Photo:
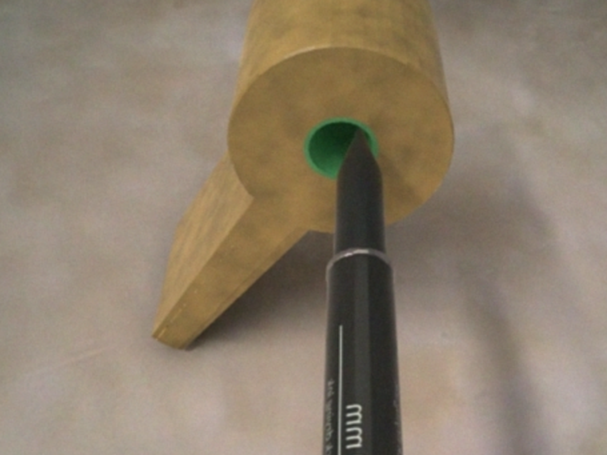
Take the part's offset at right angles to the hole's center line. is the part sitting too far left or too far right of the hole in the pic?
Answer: too far right

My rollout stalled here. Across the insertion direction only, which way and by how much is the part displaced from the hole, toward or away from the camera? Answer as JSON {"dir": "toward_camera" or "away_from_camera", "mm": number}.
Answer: {"dir": "toward_camera", "mm": 7}
